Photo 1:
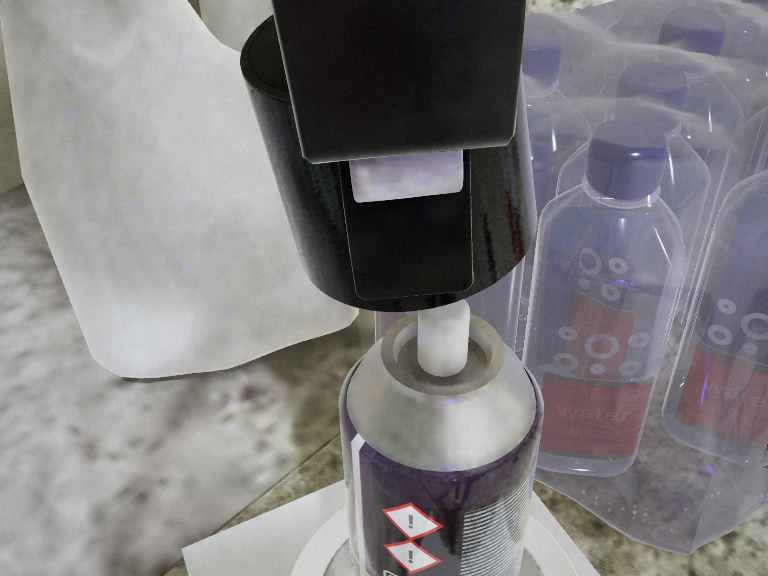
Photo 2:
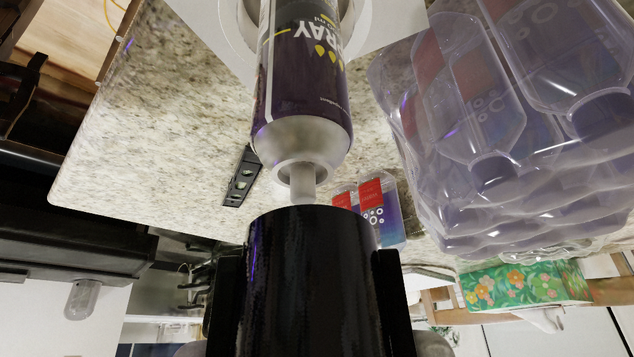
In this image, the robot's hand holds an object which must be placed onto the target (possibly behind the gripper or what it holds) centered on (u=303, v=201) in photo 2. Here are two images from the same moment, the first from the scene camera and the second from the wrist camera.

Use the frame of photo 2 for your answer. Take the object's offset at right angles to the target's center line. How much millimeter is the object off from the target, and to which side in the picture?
2.6 mm to the right

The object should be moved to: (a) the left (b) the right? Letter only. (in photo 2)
a

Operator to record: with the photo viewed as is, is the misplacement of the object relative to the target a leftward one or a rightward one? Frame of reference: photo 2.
Rightward

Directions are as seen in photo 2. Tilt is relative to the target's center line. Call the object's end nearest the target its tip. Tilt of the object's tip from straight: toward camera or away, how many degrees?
Away, 10°

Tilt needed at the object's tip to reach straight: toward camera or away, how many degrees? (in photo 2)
Toward, 10°

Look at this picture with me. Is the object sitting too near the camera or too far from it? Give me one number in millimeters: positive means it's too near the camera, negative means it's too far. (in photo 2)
+6.4 mm

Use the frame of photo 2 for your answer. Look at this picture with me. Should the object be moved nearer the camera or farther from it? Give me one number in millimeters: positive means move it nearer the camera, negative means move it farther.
-6.4 mm

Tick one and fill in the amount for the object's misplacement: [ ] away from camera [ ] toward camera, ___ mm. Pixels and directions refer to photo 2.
Toward camera, 6.4 mm
